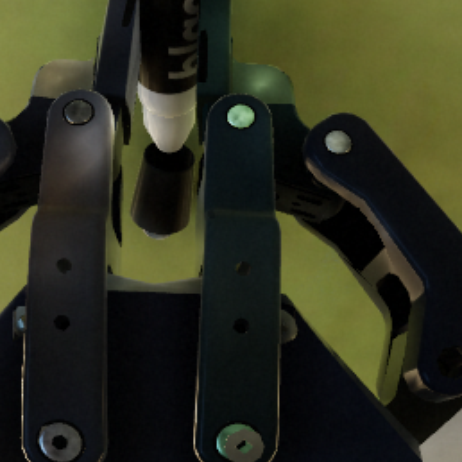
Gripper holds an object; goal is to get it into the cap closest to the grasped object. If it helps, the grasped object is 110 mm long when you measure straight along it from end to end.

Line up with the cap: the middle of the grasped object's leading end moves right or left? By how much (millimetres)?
Right, 1 mm
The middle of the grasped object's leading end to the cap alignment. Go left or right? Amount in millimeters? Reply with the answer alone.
Right, 1 mm
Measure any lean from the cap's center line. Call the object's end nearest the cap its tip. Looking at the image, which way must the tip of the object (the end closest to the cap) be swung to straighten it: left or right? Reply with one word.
left
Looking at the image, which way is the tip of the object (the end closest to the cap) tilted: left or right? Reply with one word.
right
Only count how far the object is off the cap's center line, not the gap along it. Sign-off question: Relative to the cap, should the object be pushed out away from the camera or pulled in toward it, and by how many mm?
In toward the camera, 3 mm
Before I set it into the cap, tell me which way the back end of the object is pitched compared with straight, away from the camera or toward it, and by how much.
Toward the camera by 13.7°
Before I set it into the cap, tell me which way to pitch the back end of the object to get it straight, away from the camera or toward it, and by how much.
Away from the camera by 13.7°
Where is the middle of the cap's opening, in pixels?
(169, 156)
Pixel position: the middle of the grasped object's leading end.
(169, 142)
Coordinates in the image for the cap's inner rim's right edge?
(194, 160)
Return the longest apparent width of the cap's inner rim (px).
51 px
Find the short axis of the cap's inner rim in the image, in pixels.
31 px
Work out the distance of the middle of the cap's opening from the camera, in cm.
17.7 cm
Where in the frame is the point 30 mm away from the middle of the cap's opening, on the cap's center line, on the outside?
(184, 68)
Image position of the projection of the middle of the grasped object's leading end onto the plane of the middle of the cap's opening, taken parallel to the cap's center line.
(168, 150)
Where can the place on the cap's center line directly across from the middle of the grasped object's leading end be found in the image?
(170, 148)
